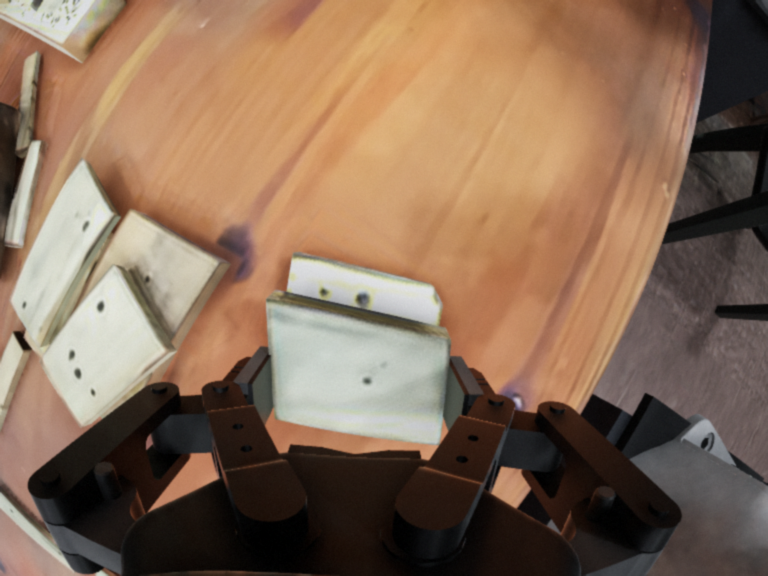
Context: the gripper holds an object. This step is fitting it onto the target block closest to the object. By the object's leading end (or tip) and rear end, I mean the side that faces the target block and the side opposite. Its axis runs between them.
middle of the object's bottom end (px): (359, 364)
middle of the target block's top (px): (361, 314)
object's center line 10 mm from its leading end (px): (358, 374)
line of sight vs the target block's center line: 6°
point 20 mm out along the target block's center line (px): (359, 319)
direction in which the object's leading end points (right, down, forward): [-0.04, -0.15, 0.99]
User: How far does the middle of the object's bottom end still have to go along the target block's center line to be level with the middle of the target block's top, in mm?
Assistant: Hard to tell when looking along the axis: about 2 to 19 mm. A look from the side would settle it.
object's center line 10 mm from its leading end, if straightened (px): (358, 371)
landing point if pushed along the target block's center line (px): (359, 361)
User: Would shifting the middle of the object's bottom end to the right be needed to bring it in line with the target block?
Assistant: yes
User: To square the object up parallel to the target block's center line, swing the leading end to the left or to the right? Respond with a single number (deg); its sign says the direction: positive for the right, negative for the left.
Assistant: 1
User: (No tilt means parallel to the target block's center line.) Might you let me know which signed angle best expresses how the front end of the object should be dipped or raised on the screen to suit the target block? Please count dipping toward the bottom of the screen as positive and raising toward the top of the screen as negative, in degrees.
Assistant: +7°
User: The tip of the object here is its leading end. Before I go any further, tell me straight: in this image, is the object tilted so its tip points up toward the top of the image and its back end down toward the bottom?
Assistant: Yes
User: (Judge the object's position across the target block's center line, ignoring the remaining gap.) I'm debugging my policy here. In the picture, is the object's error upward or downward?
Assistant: Downward
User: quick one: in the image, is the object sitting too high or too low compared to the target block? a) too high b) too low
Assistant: b
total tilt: 7°
